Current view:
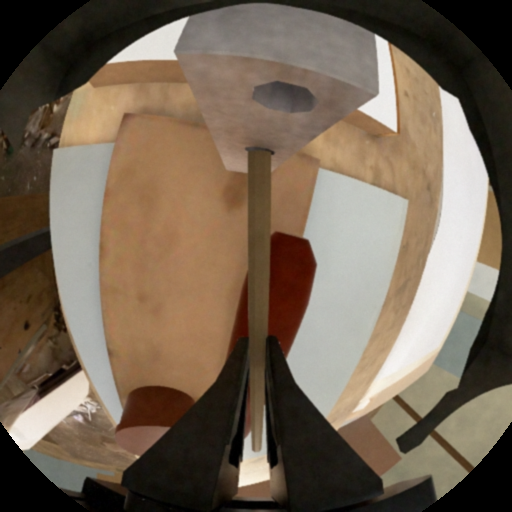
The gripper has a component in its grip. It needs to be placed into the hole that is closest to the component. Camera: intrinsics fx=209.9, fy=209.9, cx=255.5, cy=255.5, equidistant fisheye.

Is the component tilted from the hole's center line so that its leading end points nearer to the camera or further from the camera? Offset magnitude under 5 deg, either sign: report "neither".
neither

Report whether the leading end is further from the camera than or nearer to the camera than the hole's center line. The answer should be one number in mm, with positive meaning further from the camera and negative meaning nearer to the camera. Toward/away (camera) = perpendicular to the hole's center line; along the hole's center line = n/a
-7

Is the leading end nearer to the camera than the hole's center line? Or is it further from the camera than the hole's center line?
nearer

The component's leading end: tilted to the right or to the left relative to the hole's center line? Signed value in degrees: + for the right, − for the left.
-9
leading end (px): (259, 152)
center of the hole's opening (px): (259, 151)
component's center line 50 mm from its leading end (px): (258, 279)
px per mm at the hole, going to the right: 2.5
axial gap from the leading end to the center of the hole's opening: 2 mm
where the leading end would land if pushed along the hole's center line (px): (260, 146)
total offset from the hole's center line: 7 mm
